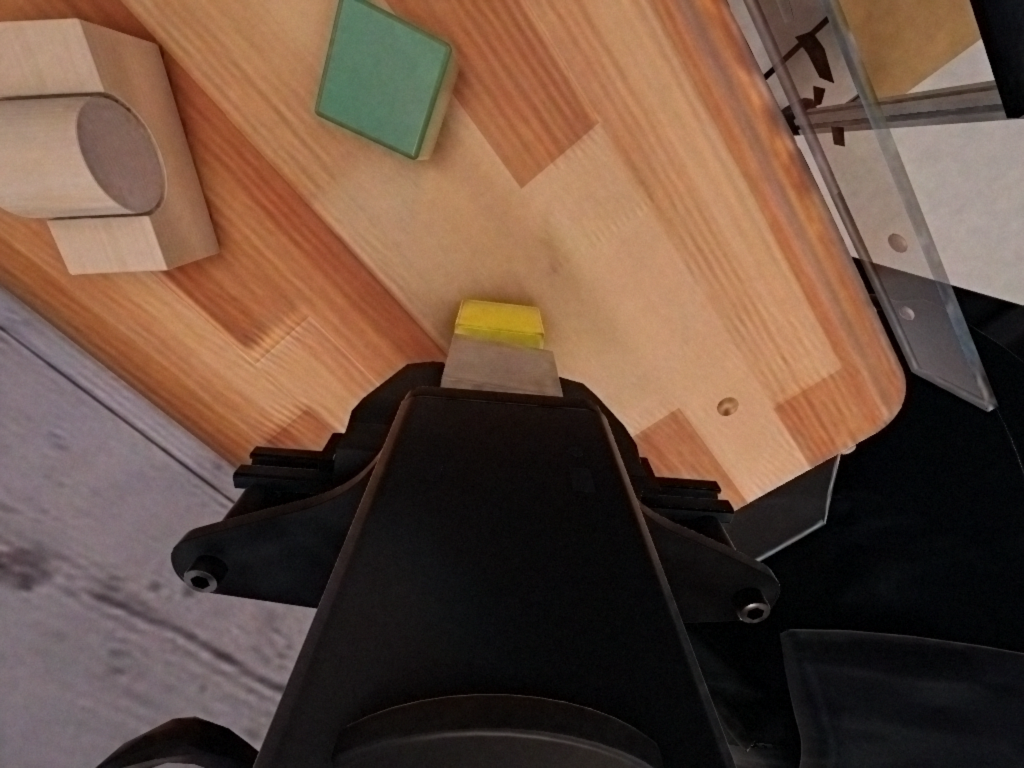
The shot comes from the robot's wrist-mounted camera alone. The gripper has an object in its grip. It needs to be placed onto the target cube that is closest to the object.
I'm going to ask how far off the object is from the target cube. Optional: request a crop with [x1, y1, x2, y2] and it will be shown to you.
[400, 290, 570, 460]
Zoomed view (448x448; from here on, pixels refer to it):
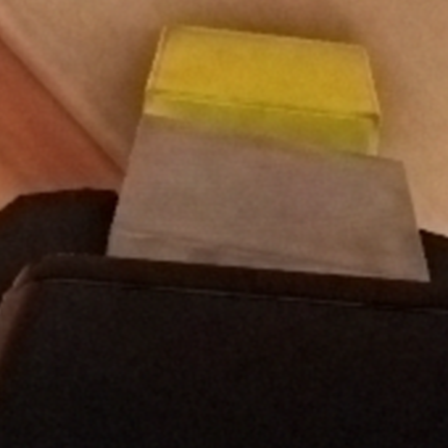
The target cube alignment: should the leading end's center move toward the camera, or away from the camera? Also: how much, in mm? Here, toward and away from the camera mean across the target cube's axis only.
away, 0.4 mm
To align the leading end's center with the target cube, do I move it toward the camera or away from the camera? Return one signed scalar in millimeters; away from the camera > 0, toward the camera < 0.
+0.4
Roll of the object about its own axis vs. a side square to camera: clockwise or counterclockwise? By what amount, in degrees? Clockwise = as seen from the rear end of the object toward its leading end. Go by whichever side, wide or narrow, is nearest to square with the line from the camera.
clockwise, 8 degrees
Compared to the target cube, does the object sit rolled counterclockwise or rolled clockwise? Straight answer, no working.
clockwise
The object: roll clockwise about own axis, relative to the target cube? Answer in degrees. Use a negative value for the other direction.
+5
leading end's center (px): (250, 247)
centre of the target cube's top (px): (252, 209)
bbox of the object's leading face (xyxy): [107, 109, 404, 372]
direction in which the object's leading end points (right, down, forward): [-0.01, -0.46, 0.89]
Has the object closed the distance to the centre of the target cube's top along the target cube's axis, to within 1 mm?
no
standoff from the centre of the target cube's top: 11.7 mm
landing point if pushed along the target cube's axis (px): (252, 207)
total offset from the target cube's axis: 0.4 mm
